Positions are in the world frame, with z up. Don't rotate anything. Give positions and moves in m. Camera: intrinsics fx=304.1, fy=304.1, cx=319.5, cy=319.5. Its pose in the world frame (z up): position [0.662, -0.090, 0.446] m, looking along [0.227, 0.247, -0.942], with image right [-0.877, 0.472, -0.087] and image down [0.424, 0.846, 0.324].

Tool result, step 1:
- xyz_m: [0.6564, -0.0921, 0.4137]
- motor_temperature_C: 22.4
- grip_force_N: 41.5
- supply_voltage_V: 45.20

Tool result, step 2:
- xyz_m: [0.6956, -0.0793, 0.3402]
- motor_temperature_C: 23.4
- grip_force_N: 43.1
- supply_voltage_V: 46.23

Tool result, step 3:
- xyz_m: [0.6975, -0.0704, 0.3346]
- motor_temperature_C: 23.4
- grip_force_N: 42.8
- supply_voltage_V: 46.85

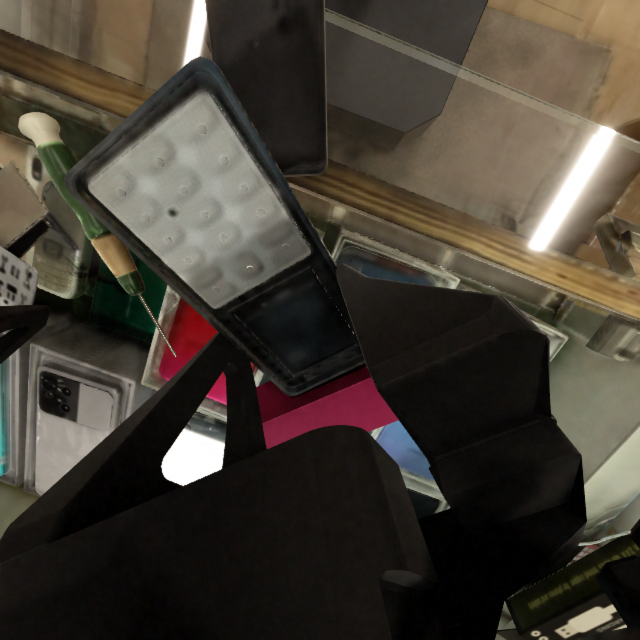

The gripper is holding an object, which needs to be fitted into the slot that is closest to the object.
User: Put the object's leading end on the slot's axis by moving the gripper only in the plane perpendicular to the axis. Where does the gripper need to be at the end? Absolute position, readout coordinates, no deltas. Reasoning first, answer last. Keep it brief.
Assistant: Now at [0.6975, -0.0704, 0.3346]
Move by [-0.0030, -0.0008, -0.0019]
x: 0.6975 - 0.0030 = 0.6945
y: -0.0704 - 0.0008 = -0.0712
z: 0.3346 - 0.0019 = 0.3327
=> [0.6945, -0.0712, 0.3327]
